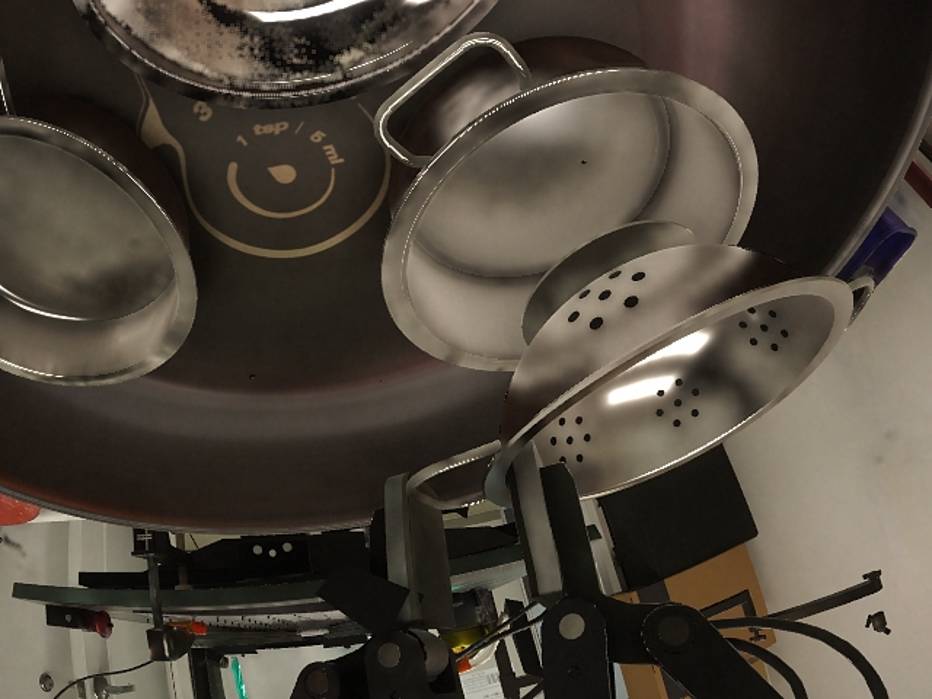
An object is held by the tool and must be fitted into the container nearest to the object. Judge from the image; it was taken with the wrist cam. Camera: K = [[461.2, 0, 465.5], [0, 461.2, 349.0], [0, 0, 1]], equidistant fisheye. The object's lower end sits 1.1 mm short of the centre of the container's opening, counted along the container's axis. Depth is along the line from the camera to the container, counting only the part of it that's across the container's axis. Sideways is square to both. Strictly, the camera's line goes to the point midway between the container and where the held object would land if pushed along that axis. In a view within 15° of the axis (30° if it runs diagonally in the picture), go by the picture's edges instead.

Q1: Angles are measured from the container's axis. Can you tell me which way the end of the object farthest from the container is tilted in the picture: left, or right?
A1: Right
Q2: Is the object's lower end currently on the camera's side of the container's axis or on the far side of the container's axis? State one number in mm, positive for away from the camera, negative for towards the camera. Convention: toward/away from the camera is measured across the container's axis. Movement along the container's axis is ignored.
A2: 19.8
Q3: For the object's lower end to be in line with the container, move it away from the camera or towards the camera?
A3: towards
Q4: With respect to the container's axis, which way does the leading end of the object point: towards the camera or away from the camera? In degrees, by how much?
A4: 0°
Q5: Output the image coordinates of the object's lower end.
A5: [615, 298]
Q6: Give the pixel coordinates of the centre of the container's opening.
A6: [590, 260]
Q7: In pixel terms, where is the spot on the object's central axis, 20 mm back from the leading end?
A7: [648, 356]
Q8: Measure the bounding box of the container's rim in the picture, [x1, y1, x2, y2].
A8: [403, 94, 743, 363]
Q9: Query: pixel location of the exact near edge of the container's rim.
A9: [509, 126]
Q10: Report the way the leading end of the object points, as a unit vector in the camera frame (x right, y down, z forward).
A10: [-0.26, -0.80, 0.55]
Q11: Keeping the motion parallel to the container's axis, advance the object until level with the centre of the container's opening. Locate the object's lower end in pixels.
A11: [614, 295]
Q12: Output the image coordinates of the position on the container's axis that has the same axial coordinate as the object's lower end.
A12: [591, 263]
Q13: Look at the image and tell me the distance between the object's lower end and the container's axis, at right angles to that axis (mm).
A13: 19.8
